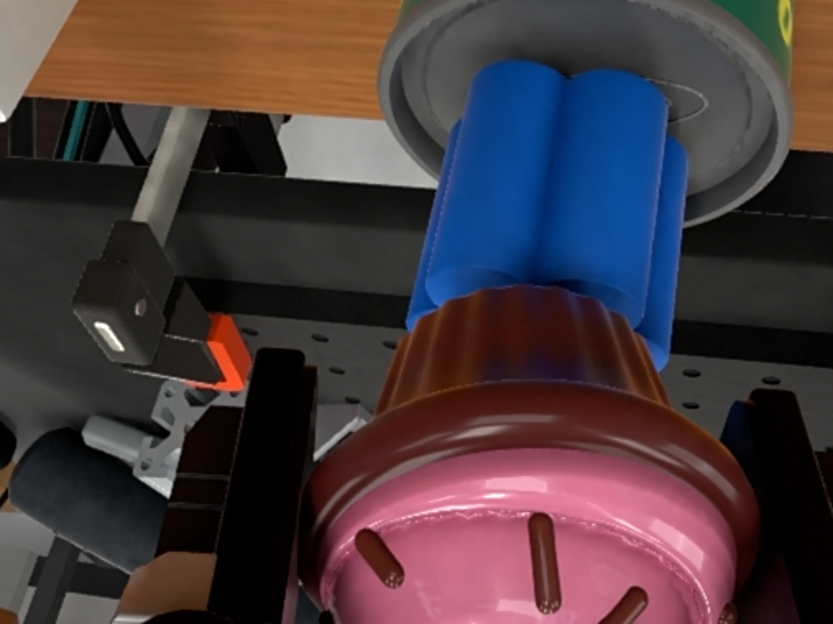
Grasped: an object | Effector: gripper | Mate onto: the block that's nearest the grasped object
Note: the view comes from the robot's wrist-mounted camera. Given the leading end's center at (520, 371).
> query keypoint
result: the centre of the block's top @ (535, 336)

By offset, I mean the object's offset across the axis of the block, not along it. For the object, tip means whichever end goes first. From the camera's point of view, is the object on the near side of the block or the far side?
The near side.
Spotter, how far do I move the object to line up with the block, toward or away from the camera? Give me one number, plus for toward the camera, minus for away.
-11.8 mm
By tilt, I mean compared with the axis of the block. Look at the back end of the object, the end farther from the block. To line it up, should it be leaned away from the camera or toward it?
Away
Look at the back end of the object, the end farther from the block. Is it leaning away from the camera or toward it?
Toward it
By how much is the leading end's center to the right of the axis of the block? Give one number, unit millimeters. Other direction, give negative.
-1.1
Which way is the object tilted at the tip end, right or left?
Left
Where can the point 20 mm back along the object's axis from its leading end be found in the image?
(525, 502)
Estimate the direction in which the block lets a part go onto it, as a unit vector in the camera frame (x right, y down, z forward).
[0.15, -0.84, 0.52]
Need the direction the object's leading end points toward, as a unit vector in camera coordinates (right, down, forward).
[-0.03, -0.68, 0.74]
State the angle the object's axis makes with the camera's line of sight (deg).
49
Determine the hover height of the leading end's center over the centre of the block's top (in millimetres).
11.0
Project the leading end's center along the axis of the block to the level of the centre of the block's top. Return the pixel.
(533, 296)
